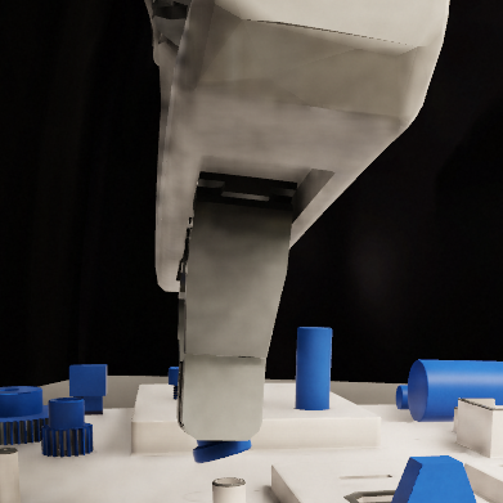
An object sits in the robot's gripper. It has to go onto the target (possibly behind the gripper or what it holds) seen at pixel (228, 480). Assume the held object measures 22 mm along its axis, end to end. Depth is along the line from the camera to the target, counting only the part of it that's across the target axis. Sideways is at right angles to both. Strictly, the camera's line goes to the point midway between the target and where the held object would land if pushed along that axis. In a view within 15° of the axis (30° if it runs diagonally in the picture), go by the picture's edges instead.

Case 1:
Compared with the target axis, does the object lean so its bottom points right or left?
Right
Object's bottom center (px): (223, 455)
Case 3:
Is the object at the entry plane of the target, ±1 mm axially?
No
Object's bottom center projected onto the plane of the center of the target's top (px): (224, 482)
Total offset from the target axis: 1.5 mm
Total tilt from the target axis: 15 deg
